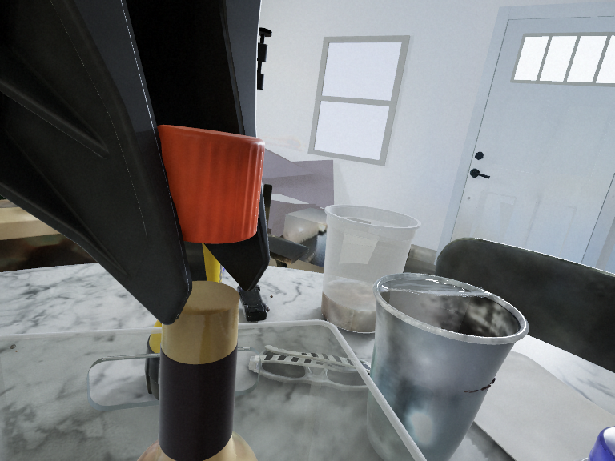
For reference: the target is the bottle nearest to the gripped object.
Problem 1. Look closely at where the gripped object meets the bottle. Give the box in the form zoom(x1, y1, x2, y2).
zoom(20, 90, 340, 410)
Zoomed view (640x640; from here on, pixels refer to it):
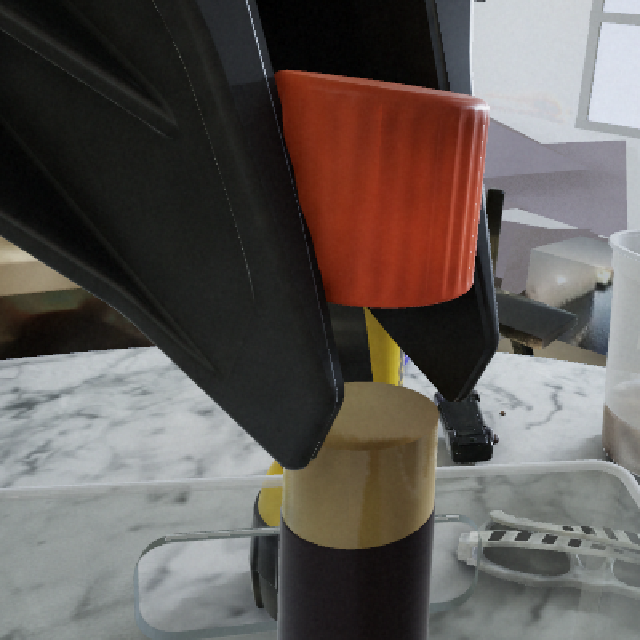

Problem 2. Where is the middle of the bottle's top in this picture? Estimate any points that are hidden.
[364, 412]

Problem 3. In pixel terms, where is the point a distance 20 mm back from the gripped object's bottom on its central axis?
[384, 102]

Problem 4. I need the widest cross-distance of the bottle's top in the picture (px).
156 px

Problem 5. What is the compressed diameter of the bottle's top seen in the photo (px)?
69 px

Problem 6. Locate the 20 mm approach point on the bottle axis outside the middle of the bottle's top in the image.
[371, 273]

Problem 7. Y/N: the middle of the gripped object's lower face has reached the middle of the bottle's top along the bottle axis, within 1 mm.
no

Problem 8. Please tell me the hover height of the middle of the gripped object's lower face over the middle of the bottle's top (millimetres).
22.2 mm

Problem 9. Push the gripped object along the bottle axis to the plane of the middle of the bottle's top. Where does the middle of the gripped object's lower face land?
[364, 440]

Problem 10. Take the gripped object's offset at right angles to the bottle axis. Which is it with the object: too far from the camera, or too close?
Too close to the camera, 7.7 mm.

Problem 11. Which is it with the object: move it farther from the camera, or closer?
Move it farther from the camera, 7.7 mm.

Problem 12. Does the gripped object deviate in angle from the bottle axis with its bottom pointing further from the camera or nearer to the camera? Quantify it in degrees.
further, 1°

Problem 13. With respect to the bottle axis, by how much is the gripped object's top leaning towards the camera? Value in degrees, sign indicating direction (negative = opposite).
+1

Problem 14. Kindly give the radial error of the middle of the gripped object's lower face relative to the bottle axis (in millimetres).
7.7 mm
